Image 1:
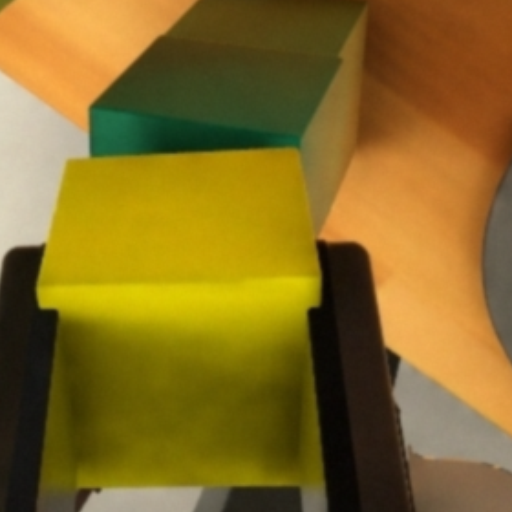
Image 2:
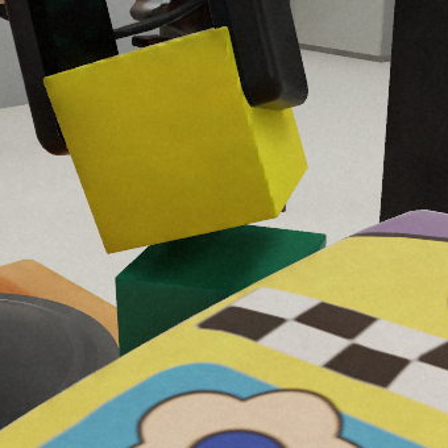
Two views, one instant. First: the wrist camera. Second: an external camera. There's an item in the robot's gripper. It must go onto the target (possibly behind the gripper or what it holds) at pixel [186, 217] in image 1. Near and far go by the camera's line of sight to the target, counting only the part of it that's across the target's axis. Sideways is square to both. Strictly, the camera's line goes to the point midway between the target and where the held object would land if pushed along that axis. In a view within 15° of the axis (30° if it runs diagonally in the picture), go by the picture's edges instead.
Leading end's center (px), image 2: x=215, y=207
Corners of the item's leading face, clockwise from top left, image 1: x=65, y=157, x=298, y=146, x=294, y=337, x=89, y=342
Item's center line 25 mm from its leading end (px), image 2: x=169, y=64
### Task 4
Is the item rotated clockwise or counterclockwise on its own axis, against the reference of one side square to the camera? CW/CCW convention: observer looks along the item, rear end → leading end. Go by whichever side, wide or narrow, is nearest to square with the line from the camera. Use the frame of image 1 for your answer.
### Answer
Counterclockwise
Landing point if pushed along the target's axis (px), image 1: x=204, y=222
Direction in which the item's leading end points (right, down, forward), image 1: [0.07, -0.56, 0.83]
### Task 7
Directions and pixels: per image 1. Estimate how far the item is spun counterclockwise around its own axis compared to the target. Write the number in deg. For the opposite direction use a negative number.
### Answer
4
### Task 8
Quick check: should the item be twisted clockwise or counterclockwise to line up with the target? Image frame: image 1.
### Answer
clockwise
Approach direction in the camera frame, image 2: [-0.04, 0.93, 0.37]
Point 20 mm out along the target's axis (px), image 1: x=136, y=294
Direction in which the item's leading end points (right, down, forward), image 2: [0.26, 0.92, 0.29]
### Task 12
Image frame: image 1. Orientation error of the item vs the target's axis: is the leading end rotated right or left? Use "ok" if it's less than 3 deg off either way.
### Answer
Left
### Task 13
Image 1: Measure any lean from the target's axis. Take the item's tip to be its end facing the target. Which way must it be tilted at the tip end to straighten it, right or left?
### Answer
right
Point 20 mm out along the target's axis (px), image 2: x=228, y=141
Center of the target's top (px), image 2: x=228, y=253
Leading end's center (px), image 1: x=185, y=251
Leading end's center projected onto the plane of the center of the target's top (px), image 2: x=215, y=250
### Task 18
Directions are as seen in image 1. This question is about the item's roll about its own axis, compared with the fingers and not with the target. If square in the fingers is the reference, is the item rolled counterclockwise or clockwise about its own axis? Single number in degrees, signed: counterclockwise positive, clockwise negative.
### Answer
1
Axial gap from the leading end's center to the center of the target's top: 8.0 mm
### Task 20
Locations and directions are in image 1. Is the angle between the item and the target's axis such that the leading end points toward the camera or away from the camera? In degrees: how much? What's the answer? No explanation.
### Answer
Away, 8 deg
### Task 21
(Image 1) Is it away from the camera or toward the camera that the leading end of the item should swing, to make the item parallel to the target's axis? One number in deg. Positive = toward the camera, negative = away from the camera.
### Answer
8
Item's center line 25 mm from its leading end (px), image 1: x=183, y=372
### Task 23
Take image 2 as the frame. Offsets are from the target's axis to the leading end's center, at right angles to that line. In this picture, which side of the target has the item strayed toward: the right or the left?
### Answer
It has strayed toward the left.
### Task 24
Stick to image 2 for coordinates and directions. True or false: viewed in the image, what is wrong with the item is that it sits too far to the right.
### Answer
False
